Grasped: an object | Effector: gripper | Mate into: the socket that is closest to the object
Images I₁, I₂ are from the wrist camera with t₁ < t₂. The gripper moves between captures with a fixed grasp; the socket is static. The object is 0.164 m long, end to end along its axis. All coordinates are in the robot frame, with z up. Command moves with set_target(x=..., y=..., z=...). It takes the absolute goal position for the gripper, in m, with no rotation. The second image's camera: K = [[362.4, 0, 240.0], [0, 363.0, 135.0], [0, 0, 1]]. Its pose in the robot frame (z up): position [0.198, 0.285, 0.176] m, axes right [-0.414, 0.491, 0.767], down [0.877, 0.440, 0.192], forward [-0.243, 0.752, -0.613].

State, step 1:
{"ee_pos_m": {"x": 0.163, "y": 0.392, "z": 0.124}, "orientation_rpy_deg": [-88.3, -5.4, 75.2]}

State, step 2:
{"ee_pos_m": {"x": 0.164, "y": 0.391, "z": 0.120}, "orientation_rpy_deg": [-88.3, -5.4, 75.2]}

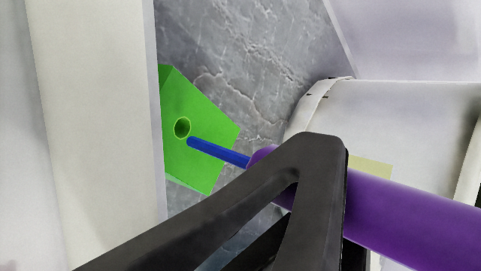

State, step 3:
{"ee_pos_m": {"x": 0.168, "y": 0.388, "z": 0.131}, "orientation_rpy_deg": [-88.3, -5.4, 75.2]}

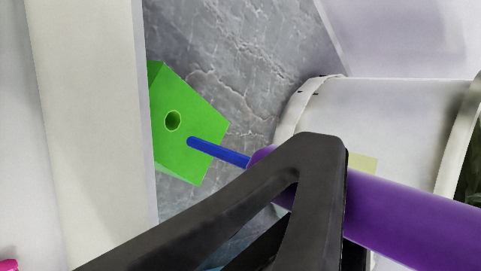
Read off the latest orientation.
[-88.3, -5.4, 75.2]

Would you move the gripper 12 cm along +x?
set_target(x=0.288, y=0.388, z=0.131)
